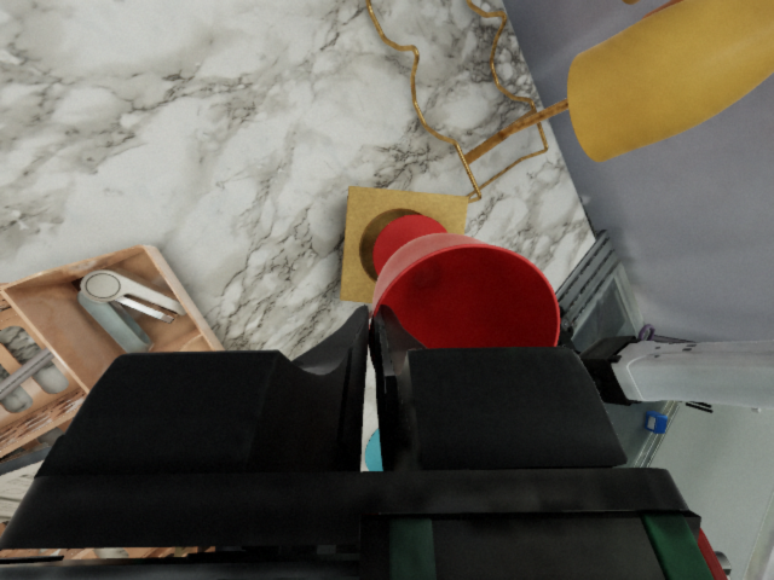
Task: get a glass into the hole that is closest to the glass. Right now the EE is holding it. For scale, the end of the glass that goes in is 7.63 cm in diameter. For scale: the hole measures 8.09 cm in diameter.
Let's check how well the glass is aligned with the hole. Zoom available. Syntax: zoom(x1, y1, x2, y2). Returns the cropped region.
zoom(250, 130, 530, 410)
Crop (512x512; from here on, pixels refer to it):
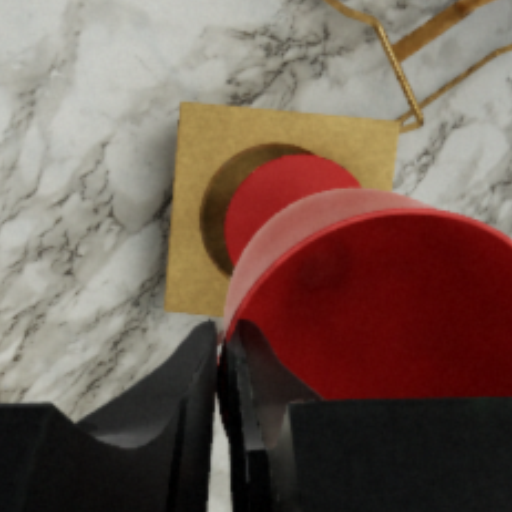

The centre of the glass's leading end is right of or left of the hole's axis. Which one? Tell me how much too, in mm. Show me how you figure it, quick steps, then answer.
Leading end at (298, 230), hole at (274, 220)
Gap along the axis ≈ 10.9 mm
Pushed straight in, it lands at (297, 230)
Its miss has a component of 22.8 px right
Scale that way ≈ 1.88 px/mm
Offset = 22.8 / 1.88 = 12.1 mm
So: right, 12.1 mm

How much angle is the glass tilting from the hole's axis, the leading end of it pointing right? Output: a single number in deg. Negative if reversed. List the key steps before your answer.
Leading end at (298, 230)
50 mm back along its center line: (314, 255)
If it were straight, that would be at (304, 230)
The difference has a component of 11.1 px right
At about 2.34 px/mm, that's 11.1 / 2.34 = 4.7 mm
Its tail end leans asin(4.7 / 50) = 5° that way, so its leading end points left
So: -5

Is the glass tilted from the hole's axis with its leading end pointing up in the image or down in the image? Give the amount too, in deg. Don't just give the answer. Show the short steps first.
Leading end at (298, 230)
50 mm back along its center line: (314, 255)
If it were straight, that would be at (304, 230)
The difference has a component of 25.7 px down in the image
At about 2.34 px/mm, that's 25.7 / 2.34 = 11.0 mm
Its tail end leans asin(11.0 / 50) = 13° that way, so its leading end points up in the image
So: up, 13°

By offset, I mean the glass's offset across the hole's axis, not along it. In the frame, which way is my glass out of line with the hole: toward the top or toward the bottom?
bottom

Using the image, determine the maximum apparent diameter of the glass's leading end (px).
150 px

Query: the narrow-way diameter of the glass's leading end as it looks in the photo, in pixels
143 px

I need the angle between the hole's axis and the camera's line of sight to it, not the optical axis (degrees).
1°

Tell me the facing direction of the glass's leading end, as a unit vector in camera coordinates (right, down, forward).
[-0.06, -0.33, 0.94]

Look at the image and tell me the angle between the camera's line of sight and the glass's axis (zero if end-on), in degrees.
15°
